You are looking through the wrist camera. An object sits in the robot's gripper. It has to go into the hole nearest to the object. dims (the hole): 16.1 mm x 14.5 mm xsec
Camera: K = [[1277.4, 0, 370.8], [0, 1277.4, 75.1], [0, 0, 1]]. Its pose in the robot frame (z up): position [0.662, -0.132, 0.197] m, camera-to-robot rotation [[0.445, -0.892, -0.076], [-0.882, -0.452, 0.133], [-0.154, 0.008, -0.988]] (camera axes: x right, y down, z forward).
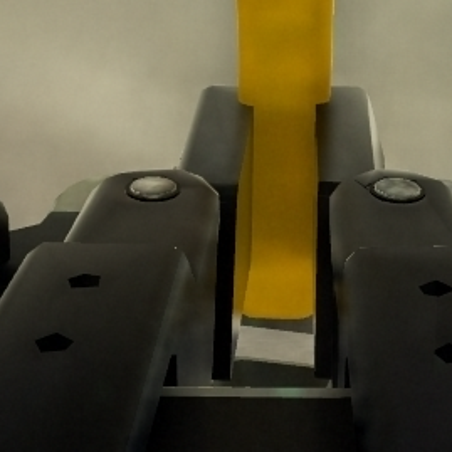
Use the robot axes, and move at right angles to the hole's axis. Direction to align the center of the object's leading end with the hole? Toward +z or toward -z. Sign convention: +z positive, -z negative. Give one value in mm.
+7.8

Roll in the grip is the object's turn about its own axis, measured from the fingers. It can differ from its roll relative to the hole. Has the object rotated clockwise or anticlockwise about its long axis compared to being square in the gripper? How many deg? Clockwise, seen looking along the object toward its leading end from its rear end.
clockwise, 3°

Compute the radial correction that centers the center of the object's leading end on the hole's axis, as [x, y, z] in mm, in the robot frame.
[-1.4, -1.0, 7.8]

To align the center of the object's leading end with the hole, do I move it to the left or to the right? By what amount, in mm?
left, 1.4 mm

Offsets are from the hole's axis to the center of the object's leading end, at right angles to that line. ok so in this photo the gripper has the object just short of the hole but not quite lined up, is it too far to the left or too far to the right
too far to the right

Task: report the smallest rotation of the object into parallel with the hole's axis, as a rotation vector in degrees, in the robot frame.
[-4, 10, 2]

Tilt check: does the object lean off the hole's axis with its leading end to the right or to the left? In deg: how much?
right, 1°

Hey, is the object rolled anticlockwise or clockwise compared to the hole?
anticlockwise

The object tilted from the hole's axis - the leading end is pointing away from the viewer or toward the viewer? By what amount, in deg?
away, 11°

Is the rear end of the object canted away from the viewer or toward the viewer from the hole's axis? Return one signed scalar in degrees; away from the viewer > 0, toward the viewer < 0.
-11

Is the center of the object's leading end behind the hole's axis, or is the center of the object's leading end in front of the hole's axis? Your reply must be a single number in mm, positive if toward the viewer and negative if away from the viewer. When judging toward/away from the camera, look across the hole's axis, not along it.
-7.9

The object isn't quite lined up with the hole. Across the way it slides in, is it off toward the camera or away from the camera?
away
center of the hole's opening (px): (266, 390)
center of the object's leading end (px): (279, 301)
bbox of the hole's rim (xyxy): [191, 356, 334, 427]
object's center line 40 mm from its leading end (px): (283, 21)

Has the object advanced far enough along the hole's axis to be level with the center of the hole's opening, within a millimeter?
no
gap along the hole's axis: 8.8 mm
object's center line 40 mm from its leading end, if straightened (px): (288, 4)
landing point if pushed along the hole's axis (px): (277, 363)
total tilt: 11°
